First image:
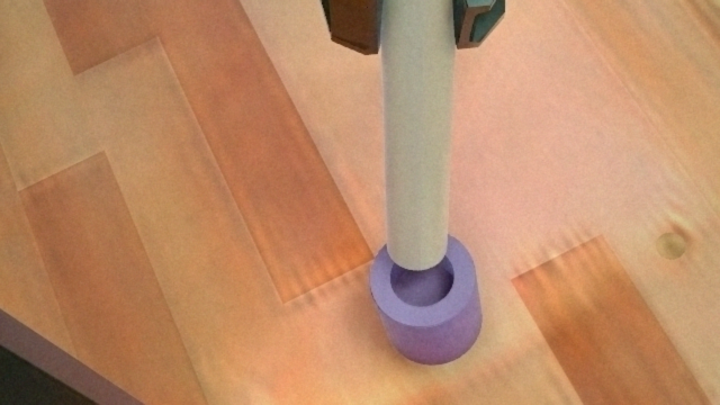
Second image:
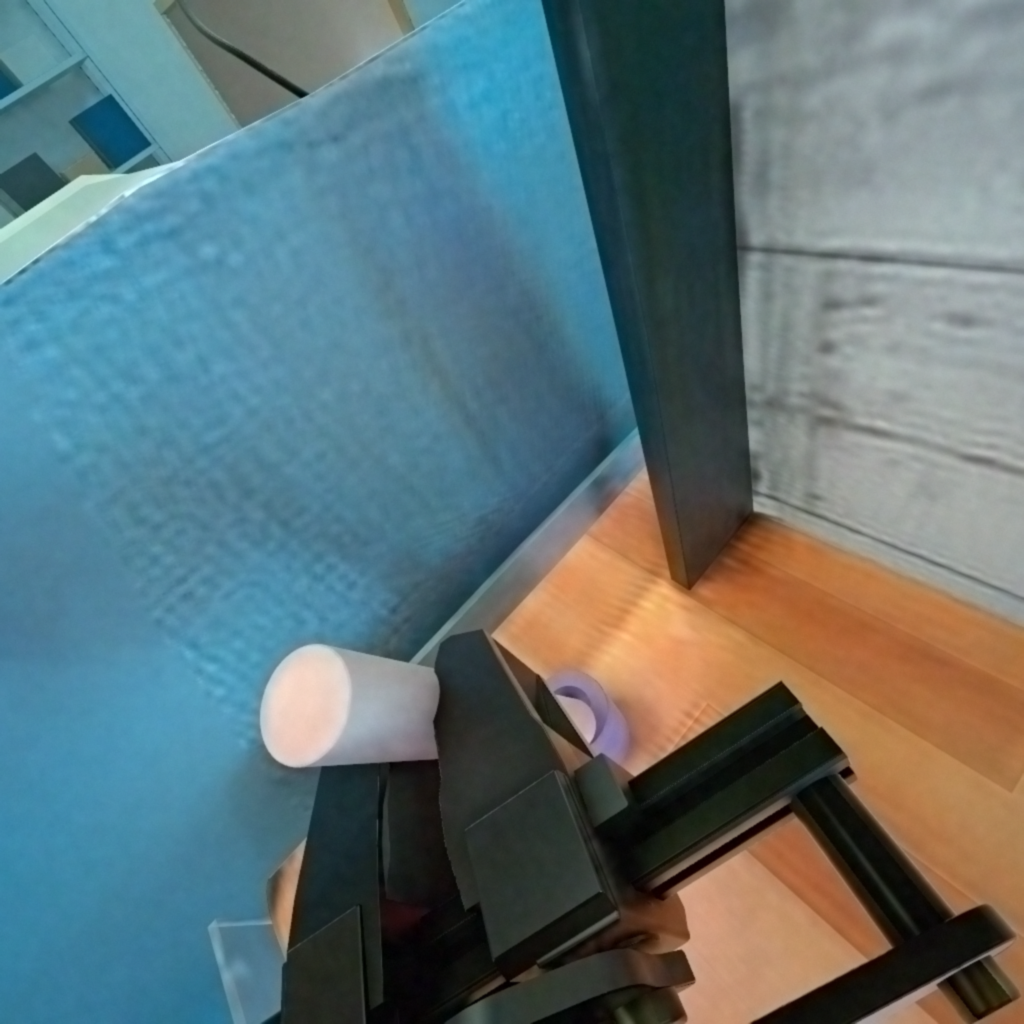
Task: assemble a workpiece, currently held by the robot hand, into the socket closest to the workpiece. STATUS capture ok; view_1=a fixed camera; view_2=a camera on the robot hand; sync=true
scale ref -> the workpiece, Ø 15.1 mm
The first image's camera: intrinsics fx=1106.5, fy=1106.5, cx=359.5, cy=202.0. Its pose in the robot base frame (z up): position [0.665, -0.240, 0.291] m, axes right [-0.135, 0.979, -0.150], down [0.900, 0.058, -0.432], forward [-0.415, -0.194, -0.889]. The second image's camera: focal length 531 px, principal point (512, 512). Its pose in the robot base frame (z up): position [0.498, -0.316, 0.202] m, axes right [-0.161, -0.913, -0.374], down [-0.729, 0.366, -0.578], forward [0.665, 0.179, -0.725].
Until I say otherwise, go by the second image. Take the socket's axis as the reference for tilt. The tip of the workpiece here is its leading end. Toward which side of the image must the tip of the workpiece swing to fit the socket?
Left

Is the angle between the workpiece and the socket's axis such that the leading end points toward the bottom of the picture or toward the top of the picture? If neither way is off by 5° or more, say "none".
Up

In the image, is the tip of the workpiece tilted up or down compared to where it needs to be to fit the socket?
up

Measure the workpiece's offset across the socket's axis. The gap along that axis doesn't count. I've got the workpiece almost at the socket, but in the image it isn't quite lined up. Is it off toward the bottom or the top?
bottom

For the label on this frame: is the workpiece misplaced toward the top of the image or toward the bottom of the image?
Bottom

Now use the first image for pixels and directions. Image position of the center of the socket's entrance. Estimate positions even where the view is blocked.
(422, 276)

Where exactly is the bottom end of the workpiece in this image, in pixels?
(416, 246)

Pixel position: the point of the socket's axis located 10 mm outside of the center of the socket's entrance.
(417, 261)

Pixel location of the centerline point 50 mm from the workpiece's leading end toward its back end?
(417, 109)

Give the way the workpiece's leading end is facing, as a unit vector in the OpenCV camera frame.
[0.04, 0.63, 0.78]

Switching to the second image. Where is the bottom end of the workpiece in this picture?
(572, 724)

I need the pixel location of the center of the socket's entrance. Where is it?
(567, 710)

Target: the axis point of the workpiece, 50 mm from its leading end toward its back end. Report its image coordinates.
(508, 719)

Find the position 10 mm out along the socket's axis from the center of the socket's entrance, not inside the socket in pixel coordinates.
(558, 700)

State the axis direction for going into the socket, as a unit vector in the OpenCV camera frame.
[0.37, 0.58, 0.73]

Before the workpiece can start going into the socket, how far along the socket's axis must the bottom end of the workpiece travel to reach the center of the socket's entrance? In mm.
4.3 mm

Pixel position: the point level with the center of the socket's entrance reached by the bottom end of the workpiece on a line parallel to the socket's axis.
(576, 727)

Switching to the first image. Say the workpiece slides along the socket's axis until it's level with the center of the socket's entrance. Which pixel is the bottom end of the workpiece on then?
(418, 253)

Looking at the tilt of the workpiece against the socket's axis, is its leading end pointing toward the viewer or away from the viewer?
Toward

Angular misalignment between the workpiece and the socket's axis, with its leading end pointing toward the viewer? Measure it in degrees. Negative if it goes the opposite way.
11
